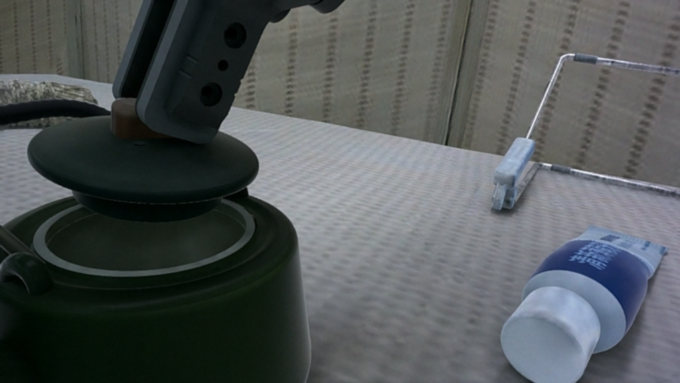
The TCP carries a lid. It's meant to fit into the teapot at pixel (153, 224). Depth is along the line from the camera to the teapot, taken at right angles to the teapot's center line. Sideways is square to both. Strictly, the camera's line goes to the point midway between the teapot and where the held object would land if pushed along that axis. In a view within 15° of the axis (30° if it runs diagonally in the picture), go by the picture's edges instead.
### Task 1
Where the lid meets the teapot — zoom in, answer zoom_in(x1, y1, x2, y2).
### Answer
zoom_in(0, 33, 350, 383)
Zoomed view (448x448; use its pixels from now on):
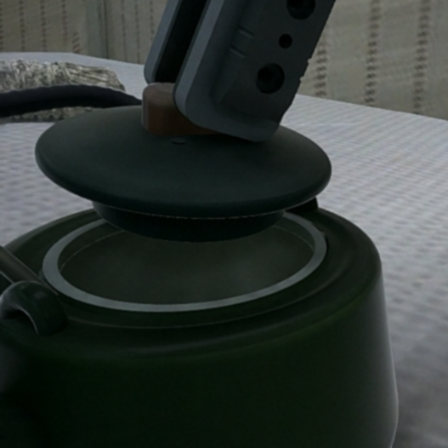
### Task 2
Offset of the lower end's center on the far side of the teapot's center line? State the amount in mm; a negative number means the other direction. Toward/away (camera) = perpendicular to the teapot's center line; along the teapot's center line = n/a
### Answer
8
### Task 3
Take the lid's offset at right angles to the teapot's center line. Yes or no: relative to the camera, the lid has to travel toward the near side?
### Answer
Yes
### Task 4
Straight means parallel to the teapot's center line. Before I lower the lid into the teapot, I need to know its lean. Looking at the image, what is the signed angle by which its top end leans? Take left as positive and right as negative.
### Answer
-5°
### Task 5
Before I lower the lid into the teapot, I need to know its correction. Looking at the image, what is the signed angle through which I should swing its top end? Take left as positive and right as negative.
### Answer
5°
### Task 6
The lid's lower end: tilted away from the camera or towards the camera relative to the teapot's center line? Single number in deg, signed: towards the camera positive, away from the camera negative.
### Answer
-6
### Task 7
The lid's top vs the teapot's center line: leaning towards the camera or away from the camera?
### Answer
towards
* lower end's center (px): [194, 199]
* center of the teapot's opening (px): [195, 245]
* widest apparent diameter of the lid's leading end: 194 px
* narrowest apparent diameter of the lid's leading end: 77 px
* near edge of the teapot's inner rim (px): [198, 302]
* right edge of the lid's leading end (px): [284, 202]
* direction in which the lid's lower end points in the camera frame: [-0.21, 0.90, 0.38]
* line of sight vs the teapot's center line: 66°
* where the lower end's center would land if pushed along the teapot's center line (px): [196, 232]
